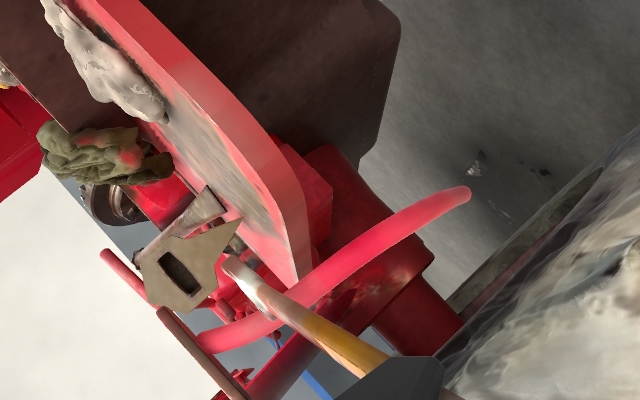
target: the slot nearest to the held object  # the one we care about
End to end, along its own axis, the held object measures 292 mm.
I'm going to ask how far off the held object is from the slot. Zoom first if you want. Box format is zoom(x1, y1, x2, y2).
zoom(110, 140, 370, 400)
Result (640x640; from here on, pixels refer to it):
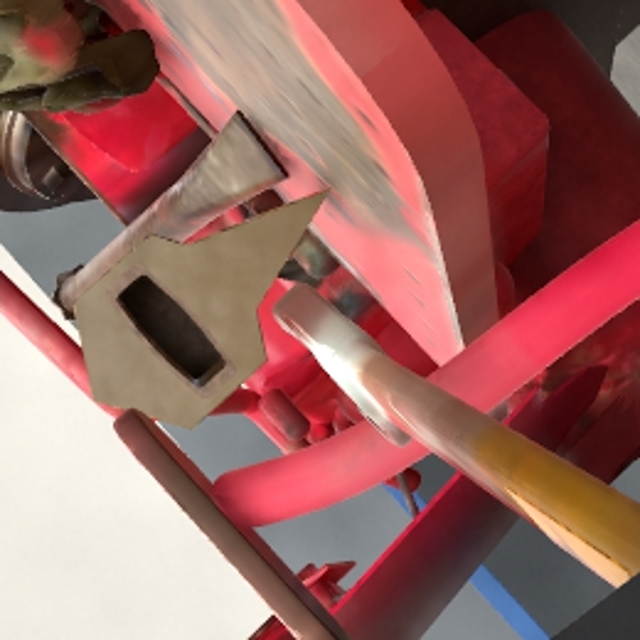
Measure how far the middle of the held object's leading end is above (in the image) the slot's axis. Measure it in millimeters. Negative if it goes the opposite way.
8.2
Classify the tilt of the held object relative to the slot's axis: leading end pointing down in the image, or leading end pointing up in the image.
up
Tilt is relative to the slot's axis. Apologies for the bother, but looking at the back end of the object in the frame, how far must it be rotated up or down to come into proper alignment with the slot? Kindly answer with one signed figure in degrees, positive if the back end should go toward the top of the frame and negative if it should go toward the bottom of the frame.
+3°
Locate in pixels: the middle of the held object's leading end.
(334, 354)
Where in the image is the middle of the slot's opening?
(171, 331)
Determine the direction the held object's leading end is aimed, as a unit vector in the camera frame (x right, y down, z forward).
[-0.32, 0.00, 0.95]
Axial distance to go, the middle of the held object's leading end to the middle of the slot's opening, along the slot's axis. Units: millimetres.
Hard to tell from nearly end-on: roughly 174 to 226 mm. A look from the side would settle it.
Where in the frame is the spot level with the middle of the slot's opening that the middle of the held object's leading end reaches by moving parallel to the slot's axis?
(258, 305)
